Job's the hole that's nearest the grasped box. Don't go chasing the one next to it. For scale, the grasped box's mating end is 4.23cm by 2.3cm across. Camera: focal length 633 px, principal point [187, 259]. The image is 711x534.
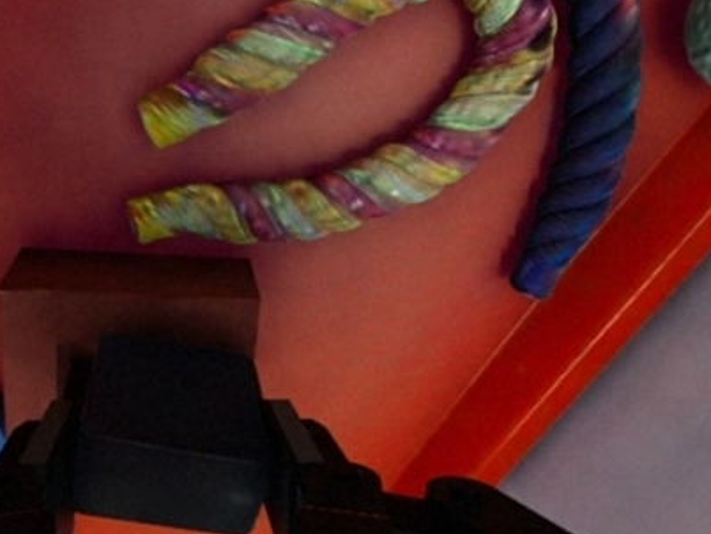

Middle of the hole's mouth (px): [133, 383]
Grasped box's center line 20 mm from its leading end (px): [170, 422]
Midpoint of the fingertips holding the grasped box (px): [171, 447]
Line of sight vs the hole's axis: 33.3°
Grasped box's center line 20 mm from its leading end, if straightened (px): [169, 421]
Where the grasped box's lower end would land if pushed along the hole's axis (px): [170, 371]
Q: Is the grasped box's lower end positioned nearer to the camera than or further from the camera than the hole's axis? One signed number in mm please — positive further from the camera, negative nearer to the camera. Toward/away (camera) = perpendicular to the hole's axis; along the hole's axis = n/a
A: -4.5
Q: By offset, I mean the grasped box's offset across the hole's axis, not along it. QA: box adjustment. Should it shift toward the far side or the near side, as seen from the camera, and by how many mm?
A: Far side, 4.5 mm
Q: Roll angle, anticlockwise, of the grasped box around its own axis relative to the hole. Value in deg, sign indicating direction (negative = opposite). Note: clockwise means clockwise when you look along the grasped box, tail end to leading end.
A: -8.4
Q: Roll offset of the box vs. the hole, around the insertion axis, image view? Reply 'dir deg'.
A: cw 8.4
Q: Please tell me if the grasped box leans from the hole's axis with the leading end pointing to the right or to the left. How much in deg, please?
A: 0.9° left
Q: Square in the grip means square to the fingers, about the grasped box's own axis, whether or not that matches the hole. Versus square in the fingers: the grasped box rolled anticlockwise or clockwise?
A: Clockwise
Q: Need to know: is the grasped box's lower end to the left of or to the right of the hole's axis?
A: Right
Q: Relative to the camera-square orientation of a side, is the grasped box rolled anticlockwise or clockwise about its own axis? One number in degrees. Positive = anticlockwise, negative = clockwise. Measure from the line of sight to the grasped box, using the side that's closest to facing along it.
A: -11.5
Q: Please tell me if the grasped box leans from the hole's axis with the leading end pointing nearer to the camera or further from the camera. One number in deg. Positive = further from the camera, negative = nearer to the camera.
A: -0.8
